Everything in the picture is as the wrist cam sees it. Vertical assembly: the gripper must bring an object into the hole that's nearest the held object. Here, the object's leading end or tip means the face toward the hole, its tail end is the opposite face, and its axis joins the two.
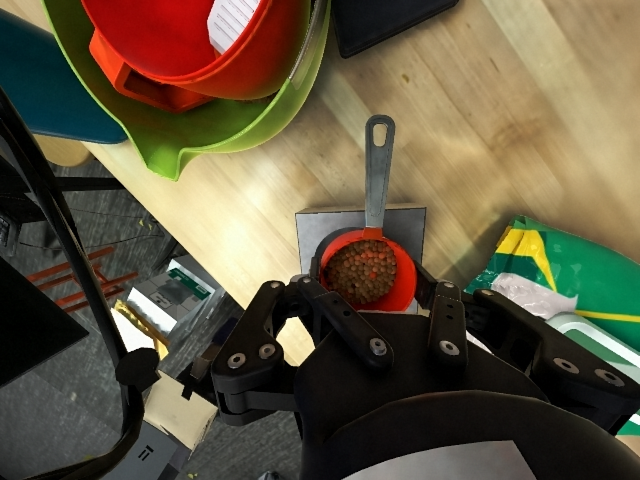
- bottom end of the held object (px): (359, 268)
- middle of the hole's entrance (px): (352, 266)
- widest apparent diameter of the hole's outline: 82 px
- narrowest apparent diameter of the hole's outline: 73 px
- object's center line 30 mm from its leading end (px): (366, 282)
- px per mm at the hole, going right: 1.0
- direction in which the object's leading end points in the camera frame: [0.01, -0.20, 0.98]
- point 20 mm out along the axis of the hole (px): (352, 275)
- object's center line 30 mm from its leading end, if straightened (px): (359, 285)
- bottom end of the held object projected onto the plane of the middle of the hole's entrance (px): (359, 263)

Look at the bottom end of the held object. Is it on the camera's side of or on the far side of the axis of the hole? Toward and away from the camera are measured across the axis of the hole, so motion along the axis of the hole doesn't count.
camera's side

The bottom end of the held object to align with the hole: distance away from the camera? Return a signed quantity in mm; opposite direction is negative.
2.6

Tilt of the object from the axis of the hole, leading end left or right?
left

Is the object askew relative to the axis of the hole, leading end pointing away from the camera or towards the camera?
away

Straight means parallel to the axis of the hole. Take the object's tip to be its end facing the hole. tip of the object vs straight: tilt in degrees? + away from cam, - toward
+5°

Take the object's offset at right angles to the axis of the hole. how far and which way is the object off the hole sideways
6.1 mm right
